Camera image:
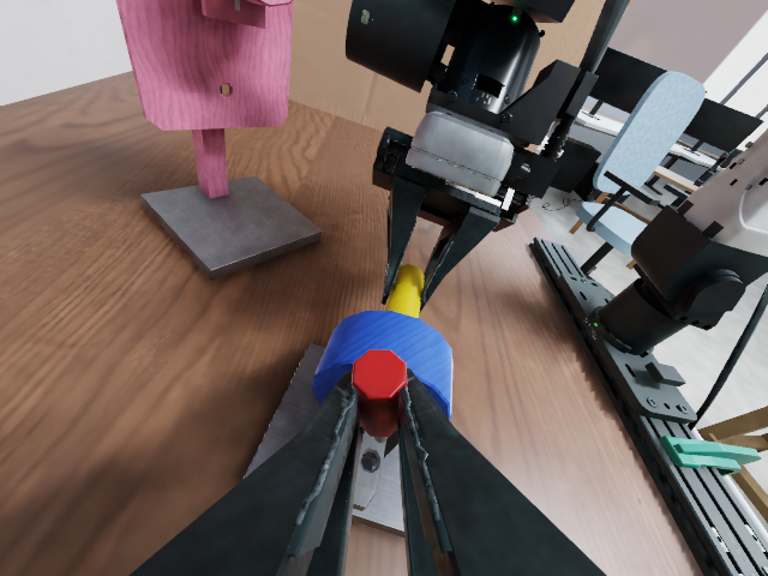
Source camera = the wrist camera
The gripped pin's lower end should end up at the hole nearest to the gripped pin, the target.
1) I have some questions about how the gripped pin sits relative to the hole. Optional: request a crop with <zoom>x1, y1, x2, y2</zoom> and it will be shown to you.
<zoom>340, 380, 460, 500</zoom>
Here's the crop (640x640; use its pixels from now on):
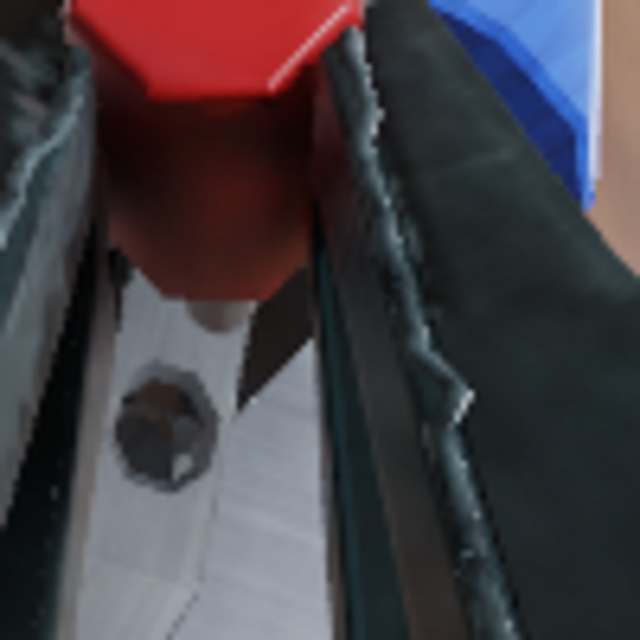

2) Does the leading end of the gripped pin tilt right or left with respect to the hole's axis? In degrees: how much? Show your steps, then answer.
Leading end at (221, 319)
30 mm back along its center line: (217, 163)
If it were straight, that would be at (354, 158)
The difference has a component of 131.8 px left
At about 15.06 px/mm, that's 131.8 / 15.06 = 8.8 mm
Its tail end leans asin(8.8 / 30) = 17° that way, so its leading end points right
Answer: 17° right

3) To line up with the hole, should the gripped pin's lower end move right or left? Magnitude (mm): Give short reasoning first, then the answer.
Leading end at (221, 319), hole at (162, 425)
Gap along the axis ≈ 10.5 mm
Pushed straight in, it lands at (184, 363)
Its miss has a component of 20.7 px right
Scale that way ≈ 12.13 px/mm
Offset = 20.7 / 12.13 = 1.7 mm
Answer: 1.7 mm left

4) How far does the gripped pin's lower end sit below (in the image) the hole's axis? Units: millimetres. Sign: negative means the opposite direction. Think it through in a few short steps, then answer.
Leading end at (221, 319), hole at (162, 425)
Gap along the axis ≈ 10.5 mm
Pushed straight in, it lands at (184, 363)
Its miss has a component of 63.7 px toward the top of the picture
Scale that way ≈ 13.72 px/mm
Offset = 63.7 / 13.72 = 4.6 mm
Answer: -4.6

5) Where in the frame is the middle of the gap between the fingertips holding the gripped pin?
(217, 20)

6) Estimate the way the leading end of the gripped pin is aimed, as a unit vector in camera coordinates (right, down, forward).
[0.00, 0.69, 0.72]

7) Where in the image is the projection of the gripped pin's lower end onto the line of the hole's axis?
(199, 383)
